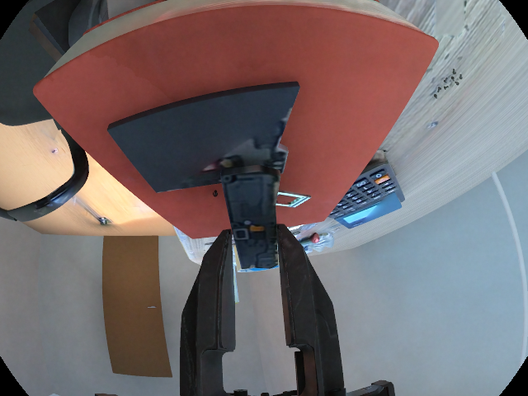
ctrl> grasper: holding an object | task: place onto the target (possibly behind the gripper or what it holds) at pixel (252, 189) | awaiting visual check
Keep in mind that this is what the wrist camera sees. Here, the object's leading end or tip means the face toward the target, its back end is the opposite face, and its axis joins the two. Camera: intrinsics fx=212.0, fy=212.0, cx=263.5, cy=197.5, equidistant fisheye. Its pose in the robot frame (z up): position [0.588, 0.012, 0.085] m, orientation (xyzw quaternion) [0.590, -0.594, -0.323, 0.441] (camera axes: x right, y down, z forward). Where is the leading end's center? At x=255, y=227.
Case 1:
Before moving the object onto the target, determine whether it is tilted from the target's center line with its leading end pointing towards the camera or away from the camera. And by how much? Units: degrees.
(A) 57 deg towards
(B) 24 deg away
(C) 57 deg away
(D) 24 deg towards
B

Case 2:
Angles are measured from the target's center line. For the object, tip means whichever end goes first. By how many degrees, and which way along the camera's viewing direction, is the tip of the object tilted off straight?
24° away from the camera

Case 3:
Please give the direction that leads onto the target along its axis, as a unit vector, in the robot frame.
[0.00, 0.00, -1.00]

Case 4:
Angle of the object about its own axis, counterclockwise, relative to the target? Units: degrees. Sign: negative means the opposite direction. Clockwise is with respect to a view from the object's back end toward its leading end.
-1

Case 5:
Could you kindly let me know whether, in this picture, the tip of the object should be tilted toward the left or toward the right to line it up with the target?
The tip should be tilted toward the left.

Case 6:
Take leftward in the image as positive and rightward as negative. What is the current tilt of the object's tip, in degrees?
-4°

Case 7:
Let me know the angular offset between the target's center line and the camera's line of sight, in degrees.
63 deg

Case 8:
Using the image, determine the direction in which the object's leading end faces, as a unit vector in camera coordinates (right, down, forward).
[-0.06, -0.67, 0.74]

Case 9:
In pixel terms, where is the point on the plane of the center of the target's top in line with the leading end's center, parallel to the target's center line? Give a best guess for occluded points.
x=250, y=189

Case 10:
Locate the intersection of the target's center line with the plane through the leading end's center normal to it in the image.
x=257, y=227
